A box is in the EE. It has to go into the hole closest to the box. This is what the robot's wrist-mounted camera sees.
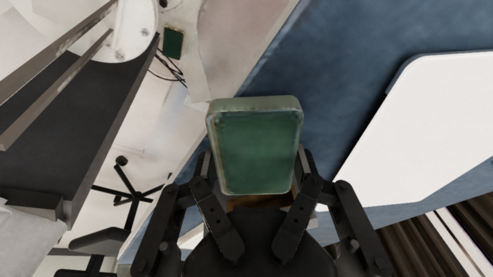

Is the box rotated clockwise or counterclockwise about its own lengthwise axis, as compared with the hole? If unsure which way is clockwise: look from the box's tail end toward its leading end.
Clockwise
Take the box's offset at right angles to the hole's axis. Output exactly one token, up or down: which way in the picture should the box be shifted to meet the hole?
down
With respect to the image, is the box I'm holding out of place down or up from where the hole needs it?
up
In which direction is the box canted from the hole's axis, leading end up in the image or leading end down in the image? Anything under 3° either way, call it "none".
Down
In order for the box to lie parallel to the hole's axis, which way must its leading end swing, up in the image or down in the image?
Up
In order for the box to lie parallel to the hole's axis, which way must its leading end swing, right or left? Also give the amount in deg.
Right, 15°
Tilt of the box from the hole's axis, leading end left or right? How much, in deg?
Left, 15°
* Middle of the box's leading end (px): (255, 187)
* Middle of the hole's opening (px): (260, 202)
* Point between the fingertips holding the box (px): (254, 150)
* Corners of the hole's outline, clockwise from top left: (229, 199), (290, 186), (295, 204), (230, 218)
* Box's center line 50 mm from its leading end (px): (254, 156)
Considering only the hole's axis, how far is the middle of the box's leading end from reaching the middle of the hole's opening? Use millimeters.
Hard to tell from this far: about 8 to 33 mm. A closer look would settle it.
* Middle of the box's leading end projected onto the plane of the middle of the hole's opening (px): (259, 194)
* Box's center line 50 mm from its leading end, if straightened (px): (241, 164)
